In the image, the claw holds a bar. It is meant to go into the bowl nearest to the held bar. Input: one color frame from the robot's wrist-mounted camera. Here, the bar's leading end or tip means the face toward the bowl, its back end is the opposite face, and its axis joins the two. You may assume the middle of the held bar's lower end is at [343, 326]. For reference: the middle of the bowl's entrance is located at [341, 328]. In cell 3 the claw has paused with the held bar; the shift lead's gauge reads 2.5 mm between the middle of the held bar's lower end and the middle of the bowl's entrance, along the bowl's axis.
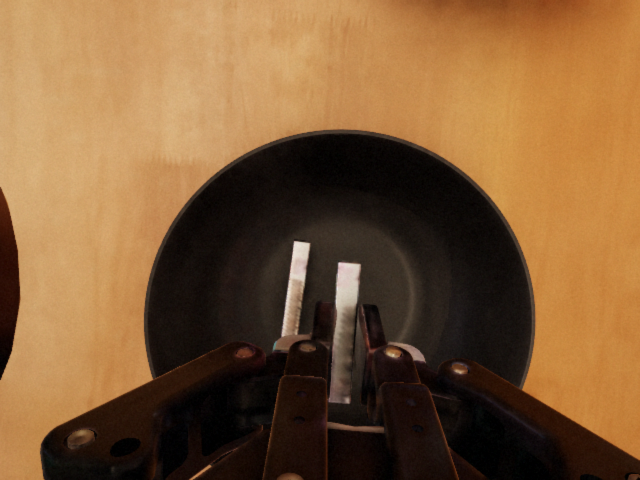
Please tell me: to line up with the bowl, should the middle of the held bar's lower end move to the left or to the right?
Left
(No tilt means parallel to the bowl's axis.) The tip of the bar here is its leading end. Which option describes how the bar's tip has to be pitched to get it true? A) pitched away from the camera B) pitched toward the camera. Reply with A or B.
B
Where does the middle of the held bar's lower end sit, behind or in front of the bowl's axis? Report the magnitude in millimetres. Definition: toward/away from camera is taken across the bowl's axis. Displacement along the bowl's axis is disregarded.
1.2 mm in front
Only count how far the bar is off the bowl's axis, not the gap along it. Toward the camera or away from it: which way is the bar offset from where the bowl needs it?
Toward
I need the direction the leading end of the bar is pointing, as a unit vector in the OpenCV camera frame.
[0.01, -0.02, 1.00]
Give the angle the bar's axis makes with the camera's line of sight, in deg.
12
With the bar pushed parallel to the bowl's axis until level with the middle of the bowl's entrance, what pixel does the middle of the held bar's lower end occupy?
[342, 325]
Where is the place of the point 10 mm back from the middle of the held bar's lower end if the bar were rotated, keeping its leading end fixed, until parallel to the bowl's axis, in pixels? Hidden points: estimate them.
[345, 333]
